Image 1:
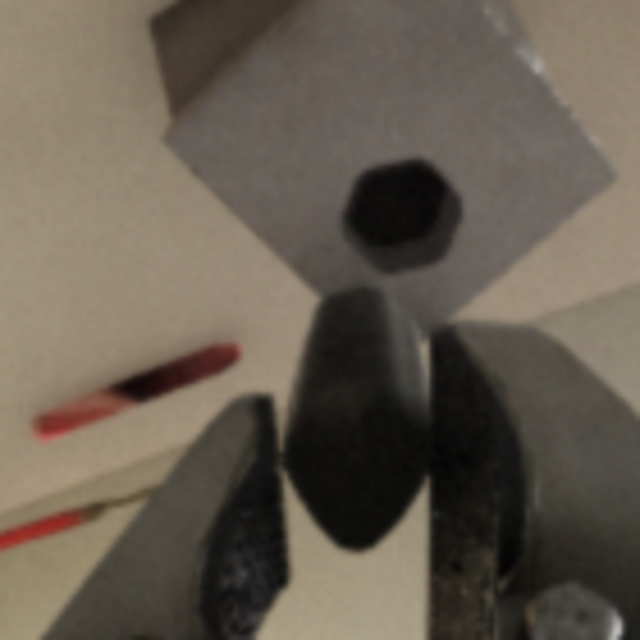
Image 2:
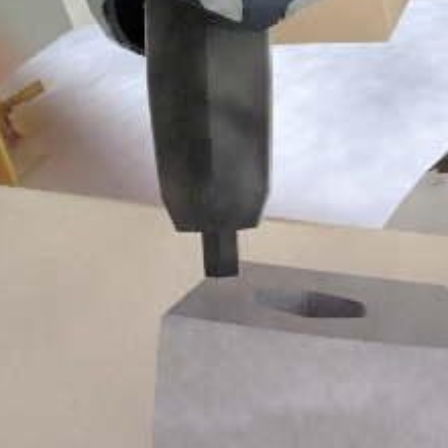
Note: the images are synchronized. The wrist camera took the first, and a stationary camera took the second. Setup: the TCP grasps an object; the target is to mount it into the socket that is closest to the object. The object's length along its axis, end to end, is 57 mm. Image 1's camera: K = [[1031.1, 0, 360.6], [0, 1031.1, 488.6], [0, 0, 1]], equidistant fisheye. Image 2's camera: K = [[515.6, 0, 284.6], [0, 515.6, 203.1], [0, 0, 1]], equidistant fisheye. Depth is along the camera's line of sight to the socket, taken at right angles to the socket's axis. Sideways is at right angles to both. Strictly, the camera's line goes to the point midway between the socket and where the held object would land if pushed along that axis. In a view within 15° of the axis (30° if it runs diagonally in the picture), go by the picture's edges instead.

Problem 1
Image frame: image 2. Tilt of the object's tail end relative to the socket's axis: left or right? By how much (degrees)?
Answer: 10° left

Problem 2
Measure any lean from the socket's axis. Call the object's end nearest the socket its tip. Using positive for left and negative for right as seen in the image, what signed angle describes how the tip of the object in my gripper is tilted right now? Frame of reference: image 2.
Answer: -10°

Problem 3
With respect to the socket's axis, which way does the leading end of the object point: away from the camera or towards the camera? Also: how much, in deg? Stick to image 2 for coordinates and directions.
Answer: 2° away

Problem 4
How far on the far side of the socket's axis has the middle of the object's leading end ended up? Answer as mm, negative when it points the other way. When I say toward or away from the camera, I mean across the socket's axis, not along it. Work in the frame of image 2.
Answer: -3.9
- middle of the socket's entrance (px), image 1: (402, 217)
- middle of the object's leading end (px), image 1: (360, 299)
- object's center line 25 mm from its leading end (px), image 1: (359, 385)
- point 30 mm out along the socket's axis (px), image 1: (432, 276)
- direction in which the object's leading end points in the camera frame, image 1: [0.01, -0.62, 0.78]
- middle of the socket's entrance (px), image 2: (309, 302)
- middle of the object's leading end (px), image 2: (222, 274)
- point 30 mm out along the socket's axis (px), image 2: (334, 110)
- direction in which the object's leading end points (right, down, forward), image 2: [0.05, 1.00, 0.07]
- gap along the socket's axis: 3.5 mm
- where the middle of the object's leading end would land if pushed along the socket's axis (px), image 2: (220, 296)
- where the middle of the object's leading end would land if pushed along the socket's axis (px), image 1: (358, 292)

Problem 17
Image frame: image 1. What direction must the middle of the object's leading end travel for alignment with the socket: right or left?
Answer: right

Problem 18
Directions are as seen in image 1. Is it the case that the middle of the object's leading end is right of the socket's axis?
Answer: no
